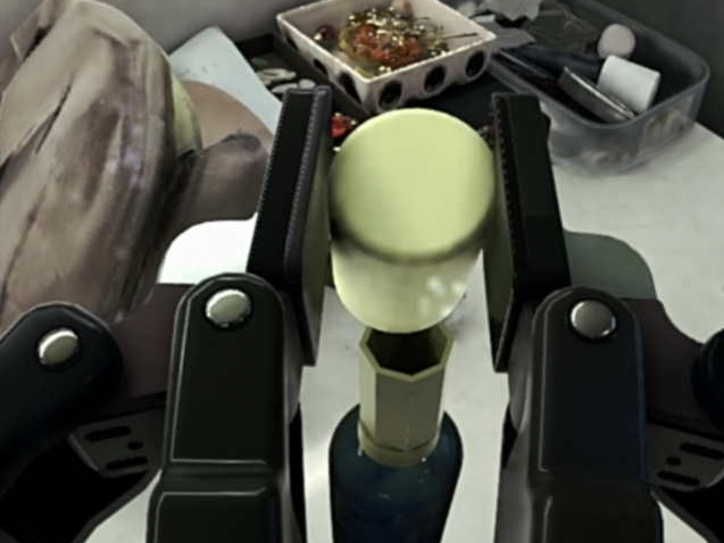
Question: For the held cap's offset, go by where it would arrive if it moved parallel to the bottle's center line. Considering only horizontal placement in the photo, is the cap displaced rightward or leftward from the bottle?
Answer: It's displaced leftward.
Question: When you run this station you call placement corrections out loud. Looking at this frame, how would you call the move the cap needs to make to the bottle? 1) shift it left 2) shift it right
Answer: 2
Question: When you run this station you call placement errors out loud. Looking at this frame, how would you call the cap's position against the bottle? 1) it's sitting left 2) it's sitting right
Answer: 1
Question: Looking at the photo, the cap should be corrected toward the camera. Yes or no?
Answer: No
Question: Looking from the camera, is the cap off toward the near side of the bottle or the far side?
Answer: Near side
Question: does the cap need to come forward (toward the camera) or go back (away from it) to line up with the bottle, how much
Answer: back, 4.6 mm
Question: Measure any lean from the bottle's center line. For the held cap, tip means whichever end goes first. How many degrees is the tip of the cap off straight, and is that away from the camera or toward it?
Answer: 22°, away from the camera
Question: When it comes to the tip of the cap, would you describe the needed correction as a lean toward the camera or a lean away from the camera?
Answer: Toward
